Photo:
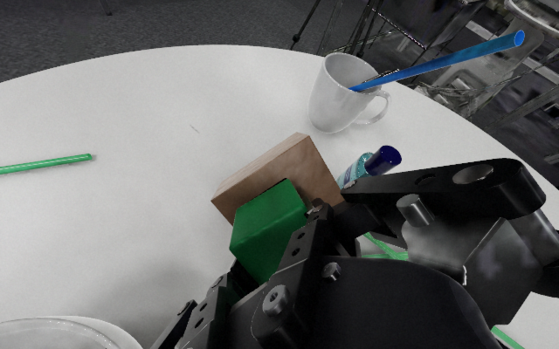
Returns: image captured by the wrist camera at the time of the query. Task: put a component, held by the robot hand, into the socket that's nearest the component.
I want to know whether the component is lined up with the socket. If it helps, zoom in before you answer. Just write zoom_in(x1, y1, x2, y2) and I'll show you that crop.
zoom_in(190, 110, 360, 280)
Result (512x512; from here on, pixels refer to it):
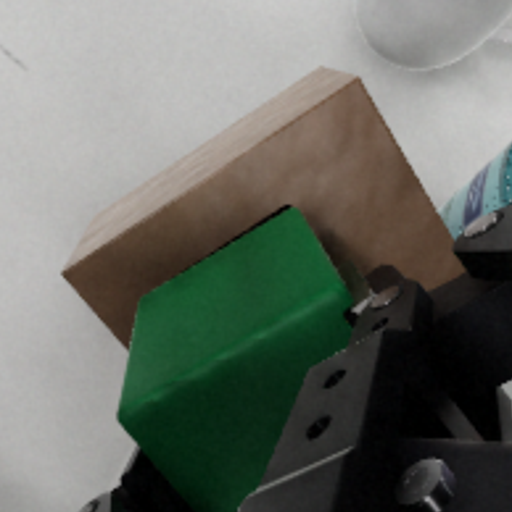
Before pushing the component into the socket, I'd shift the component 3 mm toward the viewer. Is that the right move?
No. That move goes the wrong way. Roll the component 3 degrees anticlockwise, as seen from its back end. Move the component 3 mm away from the viewer. Then guide it straight in.
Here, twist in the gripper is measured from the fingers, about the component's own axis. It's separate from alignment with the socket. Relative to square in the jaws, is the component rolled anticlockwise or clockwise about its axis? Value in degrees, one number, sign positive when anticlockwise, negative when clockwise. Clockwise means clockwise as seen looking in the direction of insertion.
-7
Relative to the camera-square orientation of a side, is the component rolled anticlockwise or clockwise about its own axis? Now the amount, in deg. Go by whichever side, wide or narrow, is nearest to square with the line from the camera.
18 degrees anticlockwise
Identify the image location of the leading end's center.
(262, 319)
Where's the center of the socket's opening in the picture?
(263, 315)
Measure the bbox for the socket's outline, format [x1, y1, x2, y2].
[140, 201, 377, 418]
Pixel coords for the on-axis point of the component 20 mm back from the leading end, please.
(272, 359)
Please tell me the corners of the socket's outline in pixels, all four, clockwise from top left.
(140, 298), (289, 201), (377, 331), (239, 418)
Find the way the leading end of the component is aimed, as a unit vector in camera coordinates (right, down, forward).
[-0.13, -0.28, 0.95]
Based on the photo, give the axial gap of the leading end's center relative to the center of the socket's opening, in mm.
7
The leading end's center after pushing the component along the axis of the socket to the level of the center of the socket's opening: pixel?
(259, 306)
